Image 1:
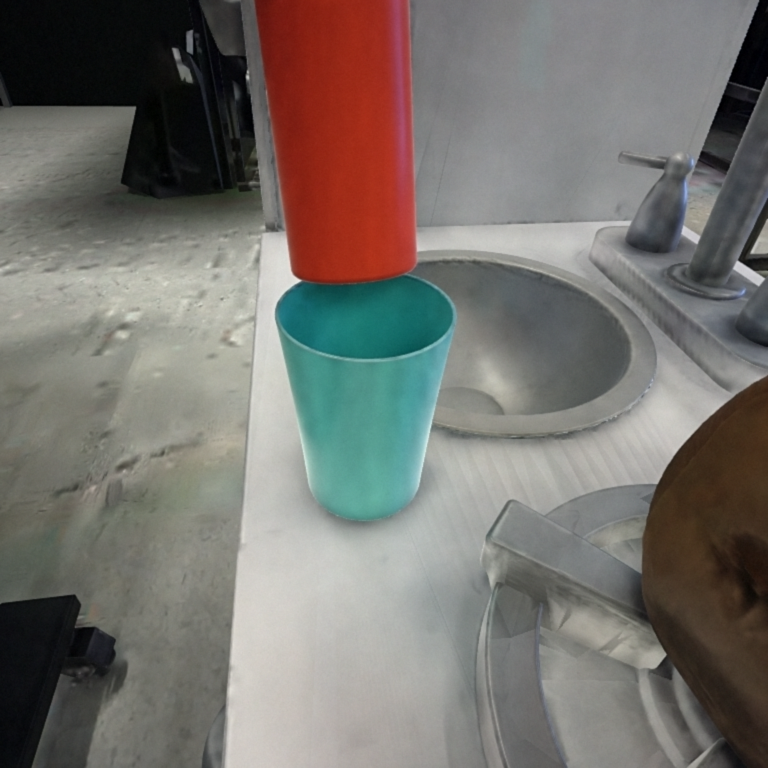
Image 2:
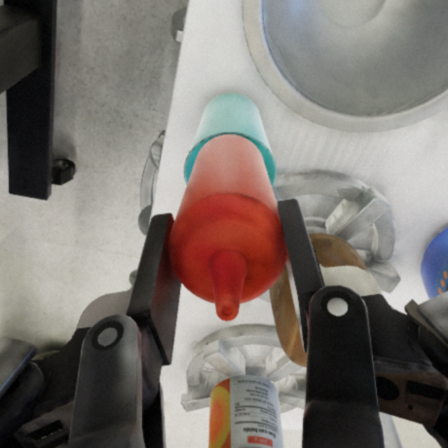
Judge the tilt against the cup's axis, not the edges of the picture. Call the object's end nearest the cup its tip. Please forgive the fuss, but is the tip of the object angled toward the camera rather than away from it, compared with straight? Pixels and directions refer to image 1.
Yes

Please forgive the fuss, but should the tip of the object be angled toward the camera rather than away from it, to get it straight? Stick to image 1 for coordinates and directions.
No

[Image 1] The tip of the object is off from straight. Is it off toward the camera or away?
toward

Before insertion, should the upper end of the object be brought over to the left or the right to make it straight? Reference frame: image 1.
right

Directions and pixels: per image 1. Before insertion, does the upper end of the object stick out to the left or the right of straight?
left

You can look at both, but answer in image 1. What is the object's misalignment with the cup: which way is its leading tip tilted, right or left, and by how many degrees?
Right, 4.7 degrees

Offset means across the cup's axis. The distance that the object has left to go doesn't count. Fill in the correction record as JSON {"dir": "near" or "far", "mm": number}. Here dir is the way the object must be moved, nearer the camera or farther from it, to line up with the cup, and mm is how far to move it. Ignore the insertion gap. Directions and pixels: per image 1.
{"dir": "near", "mm": 7.9}

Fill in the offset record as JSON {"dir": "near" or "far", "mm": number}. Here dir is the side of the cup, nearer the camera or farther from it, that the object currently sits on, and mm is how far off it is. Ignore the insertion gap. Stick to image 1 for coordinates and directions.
{"dir": "far", "mm": 7.9}

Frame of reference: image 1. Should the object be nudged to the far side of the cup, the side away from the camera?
No

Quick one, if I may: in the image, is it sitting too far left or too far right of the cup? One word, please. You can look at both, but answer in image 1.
left
